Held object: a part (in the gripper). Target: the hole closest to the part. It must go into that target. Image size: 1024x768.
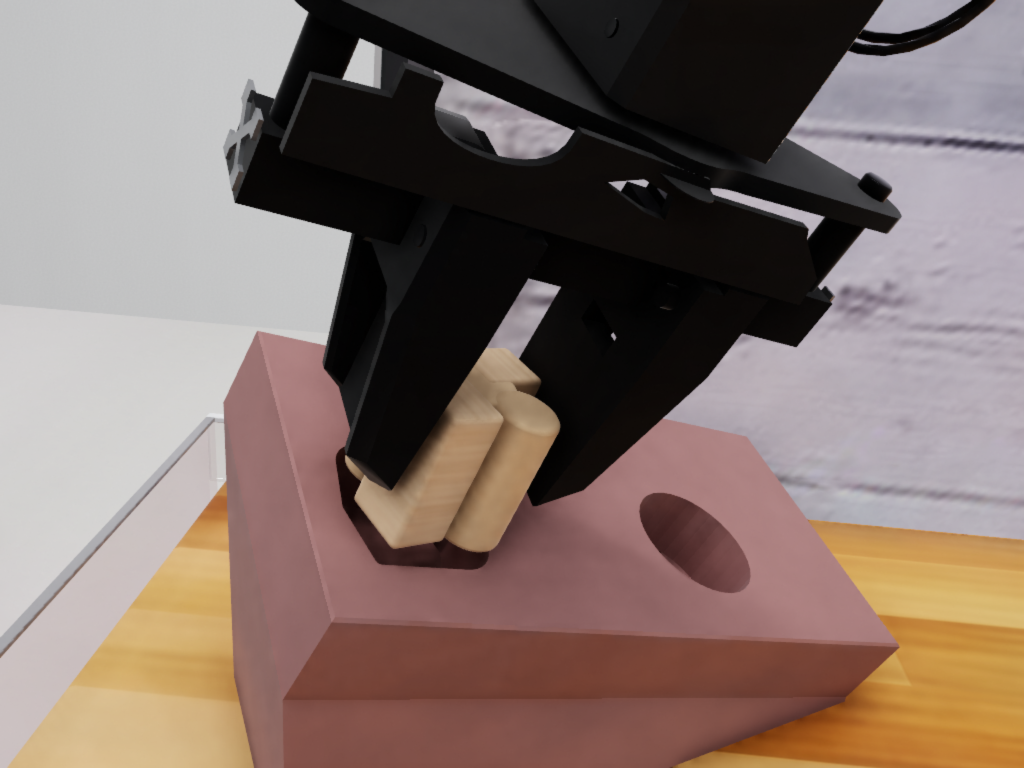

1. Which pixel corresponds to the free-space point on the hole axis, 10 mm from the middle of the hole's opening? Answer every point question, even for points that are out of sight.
[441, 466]
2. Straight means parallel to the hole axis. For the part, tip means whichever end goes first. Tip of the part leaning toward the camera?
Yes
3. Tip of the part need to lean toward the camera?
No
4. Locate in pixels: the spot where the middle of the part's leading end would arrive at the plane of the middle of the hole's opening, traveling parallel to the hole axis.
[418, 508]
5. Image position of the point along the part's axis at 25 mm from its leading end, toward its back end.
[480, 385]
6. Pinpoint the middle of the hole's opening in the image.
[415, 506]
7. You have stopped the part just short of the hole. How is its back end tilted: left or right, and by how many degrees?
Left, 5°
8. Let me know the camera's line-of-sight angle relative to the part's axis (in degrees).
58°
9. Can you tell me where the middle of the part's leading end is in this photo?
[423, 501]
